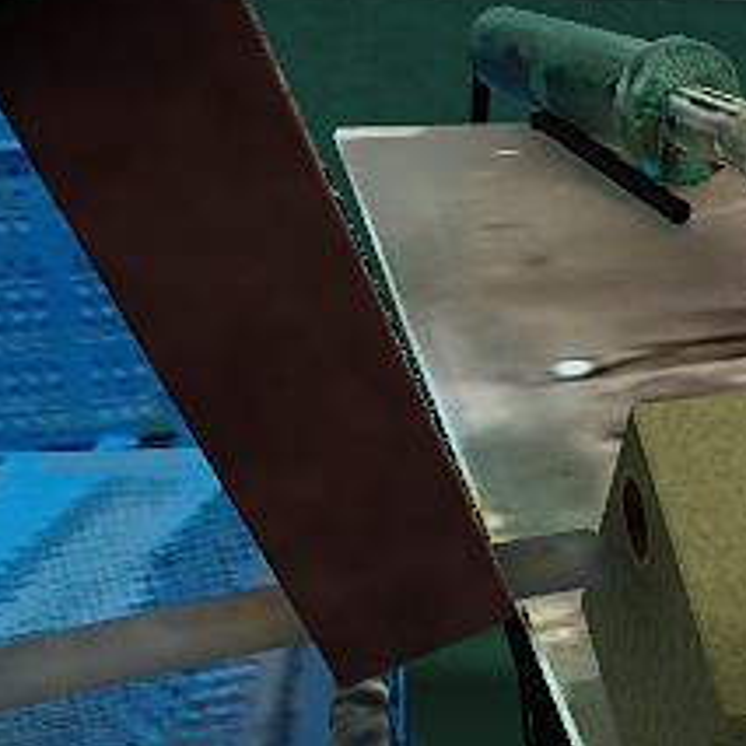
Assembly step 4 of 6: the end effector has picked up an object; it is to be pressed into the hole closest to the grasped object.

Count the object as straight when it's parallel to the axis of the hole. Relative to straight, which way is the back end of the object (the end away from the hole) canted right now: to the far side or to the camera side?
Far side

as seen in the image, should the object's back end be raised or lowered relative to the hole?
it should be raised.

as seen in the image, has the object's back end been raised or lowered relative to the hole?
it's been lowered.

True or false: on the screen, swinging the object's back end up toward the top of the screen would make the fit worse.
False

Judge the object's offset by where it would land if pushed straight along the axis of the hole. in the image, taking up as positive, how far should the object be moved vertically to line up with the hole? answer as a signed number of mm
+3.3 mm

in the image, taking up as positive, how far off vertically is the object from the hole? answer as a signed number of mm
-3.3 mm
